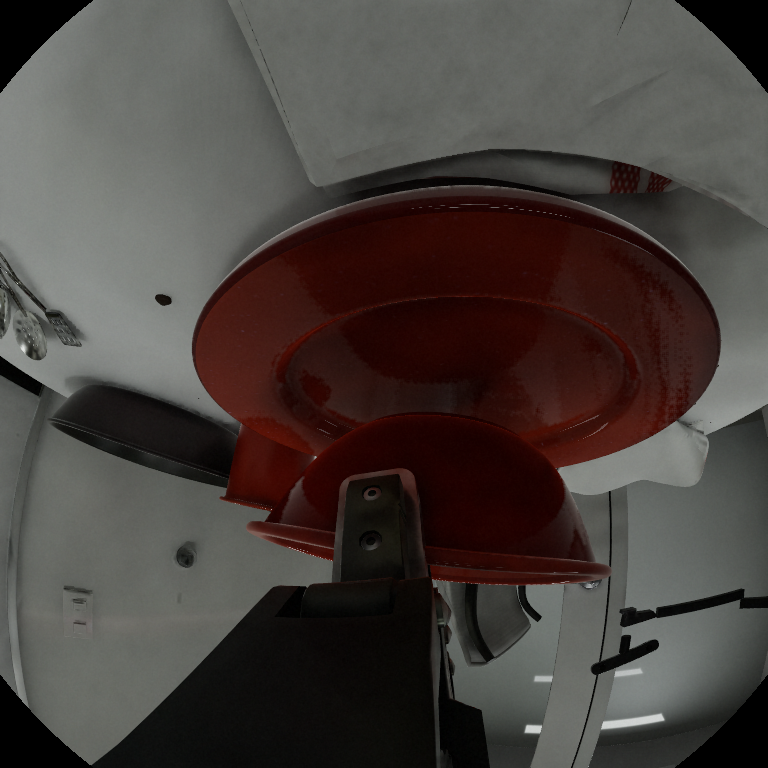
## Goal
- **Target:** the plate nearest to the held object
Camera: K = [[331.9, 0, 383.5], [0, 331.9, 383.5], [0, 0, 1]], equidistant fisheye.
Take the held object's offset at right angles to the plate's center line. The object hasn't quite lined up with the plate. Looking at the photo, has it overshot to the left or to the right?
It has overshot to the left.
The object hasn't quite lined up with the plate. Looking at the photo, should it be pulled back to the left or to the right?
It should be pulled back to the right.
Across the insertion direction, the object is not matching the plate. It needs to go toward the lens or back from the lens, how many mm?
Toward the lens, 11.3 mm.
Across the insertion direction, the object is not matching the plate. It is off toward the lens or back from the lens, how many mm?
Back from the lens, 11.3 mm.
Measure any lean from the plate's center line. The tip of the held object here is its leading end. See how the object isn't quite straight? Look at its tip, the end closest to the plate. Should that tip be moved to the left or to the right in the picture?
Left
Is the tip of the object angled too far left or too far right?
Too far right
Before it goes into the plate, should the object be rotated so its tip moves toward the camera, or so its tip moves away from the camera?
It should be rotated so its tip moves toward the camera.
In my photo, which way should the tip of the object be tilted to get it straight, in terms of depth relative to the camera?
Toward the camera
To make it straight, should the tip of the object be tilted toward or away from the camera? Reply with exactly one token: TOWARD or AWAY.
TOWARD
